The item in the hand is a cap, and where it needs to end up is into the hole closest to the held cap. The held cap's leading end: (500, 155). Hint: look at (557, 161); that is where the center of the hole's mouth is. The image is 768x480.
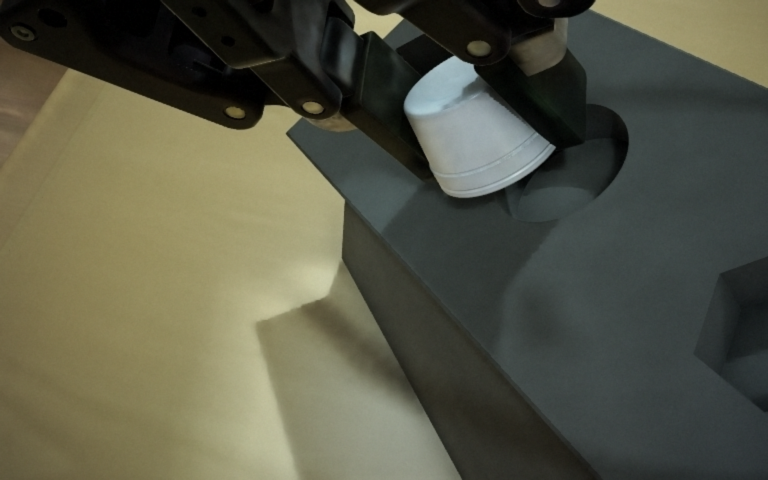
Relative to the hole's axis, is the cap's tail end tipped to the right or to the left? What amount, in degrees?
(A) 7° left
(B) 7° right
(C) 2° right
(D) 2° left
B

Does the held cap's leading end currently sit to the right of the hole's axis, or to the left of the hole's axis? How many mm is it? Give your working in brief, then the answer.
Leading end at (500, 155), hole at (557, 161)
Gap along the axis ≈ 9.9 mm
Pushed straight in, it lands at (519, 179)
Its miss has a component of 41.9 px to the left
Scale that way ≈ 4.1 px/mm
Offset = 41.9 / 4.1 = 10.2 mm
So: 10.2 mm left

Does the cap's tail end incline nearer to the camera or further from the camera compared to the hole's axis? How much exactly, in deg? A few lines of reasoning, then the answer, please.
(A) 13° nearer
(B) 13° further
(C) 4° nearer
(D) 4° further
If it were straight, the cap would be seen about 51° from end-on
It's seen about 64° from end-on
Its tail end leans 64 - 51 = 13° further from the camera, so its leading end points nearer to the camera
So: B
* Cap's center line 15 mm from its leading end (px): (472, 105)
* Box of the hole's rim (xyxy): [492, 103, 628, 221]
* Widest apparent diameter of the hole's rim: 151 px
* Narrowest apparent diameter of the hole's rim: 98 px
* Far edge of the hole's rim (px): (529, 124)
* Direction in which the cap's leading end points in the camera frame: [0.49, 0.74, 0.45]
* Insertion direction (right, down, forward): [0.55, 0.55, 0.62]
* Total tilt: 15°
